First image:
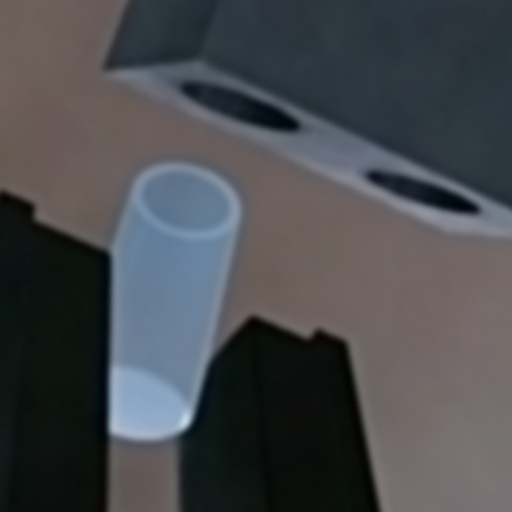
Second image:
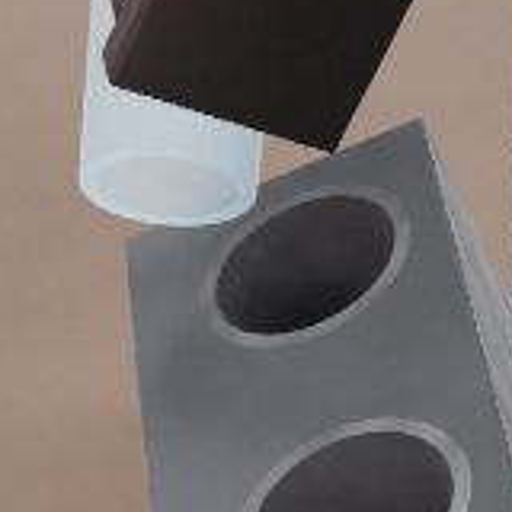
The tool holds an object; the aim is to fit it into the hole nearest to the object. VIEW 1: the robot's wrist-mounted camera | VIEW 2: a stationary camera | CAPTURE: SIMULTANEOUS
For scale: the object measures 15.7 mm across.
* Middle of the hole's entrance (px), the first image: [240, 107]
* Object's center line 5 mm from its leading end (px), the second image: [172, 133]
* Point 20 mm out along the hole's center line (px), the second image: [212, 97]

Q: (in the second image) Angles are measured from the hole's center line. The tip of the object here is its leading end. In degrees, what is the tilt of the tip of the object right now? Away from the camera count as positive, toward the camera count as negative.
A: -5°

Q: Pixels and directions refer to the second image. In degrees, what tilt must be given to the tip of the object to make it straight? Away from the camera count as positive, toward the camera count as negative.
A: +5°
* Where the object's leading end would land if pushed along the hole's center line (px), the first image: [218, 110]
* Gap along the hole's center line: 14 mm
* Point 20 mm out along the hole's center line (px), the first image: [191, 248]
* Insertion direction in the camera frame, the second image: [0.41, 0.71, 0.57]
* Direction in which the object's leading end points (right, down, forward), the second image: [-0.09, 0.90, 0.43]
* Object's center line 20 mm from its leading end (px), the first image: [153, 321]
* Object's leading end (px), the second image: [167, 186]
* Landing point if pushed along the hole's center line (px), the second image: [231, 296]

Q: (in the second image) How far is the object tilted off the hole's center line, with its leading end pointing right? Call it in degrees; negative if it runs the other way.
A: -32

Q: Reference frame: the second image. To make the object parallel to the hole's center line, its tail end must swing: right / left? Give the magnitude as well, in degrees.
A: 32 degrees left
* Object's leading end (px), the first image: [186, 202]
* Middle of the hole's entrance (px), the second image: [304, 263]

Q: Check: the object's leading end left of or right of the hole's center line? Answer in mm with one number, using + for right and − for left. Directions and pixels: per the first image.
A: -3

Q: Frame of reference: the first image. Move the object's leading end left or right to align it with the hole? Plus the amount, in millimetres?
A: 3 mm right
